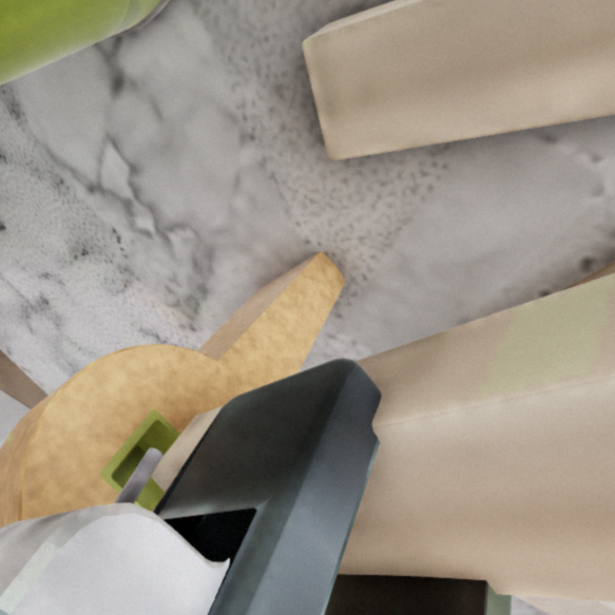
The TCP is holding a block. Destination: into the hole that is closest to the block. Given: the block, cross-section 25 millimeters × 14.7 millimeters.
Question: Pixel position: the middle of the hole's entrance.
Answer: (178, 488)

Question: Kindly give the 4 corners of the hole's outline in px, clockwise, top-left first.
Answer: (157, 417), (239, 499), (201, 561), (109, 476)

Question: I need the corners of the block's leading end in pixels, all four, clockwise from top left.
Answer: (195, 413), (279, 510), (241, 579), (146, 474)

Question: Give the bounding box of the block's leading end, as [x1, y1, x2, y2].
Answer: [146, 413, 279, 579]

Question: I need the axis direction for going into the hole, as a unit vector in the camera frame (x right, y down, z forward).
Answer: [-0.55, 0.28, 0.79]

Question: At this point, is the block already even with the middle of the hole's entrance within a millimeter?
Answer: no

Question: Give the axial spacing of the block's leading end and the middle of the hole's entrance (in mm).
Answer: 18 mm

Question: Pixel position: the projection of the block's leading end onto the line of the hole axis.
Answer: (226, 481)

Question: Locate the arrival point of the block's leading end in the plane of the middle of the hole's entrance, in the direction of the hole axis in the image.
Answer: (171, 499)

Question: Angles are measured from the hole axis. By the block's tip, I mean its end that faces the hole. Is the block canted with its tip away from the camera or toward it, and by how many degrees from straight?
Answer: Tip toward the camera, 5°

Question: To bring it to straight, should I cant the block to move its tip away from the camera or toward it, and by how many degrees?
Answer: Tip away from the camera, 5°

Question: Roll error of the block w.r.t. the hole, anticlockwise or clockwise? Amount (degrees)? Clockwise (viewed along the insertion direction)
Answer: clockwise, 3°

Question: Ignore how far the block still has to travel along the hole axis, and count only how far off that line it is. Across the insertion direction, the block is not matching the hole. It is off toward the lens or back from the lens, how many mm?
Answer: Toward the lens, 2 mm.

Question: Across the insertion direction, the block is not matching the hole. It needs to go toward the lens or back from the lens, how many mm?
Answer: Back from the lens, 2 mm.

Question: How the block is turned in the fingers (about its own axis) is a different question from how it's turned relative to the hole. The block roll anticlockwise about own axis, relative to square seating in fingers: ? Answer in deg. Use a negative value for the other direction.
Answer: -2

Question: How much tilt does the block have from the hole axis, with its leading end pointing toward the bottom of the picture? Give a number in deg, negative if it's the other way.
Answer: 1

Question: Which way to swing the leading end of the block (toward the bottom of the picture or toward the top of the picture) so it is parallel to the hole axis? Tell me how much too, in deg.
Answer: up, 1°
